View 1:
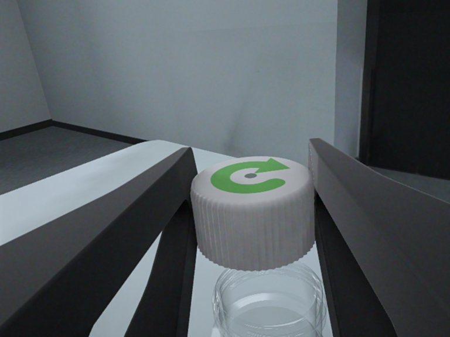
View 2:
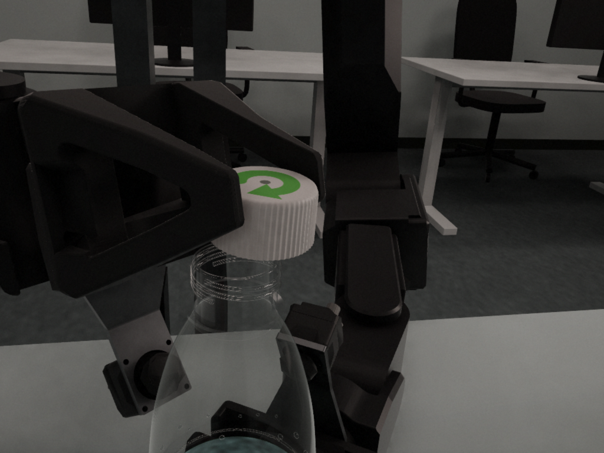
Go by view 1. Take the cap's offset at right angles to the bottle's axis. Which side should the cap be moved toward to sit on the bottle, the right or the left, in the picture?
right
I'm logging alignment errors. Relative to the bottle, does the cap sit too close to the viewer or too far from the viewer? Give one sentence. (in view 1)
It sits too far from the viewer.
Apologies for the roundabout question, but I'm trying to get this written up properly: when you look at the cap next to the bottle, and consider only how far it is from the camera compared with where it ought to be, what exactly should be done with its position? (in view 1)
Move it closer to the camera
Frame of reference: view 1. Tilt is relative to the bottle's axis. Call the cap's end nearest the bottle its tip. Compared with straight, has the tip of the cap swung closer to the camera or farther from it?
closer
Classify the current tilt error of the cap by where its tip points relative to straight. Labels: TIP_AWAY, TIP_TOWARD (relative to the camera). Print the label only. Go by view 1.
TIP_TOWARD
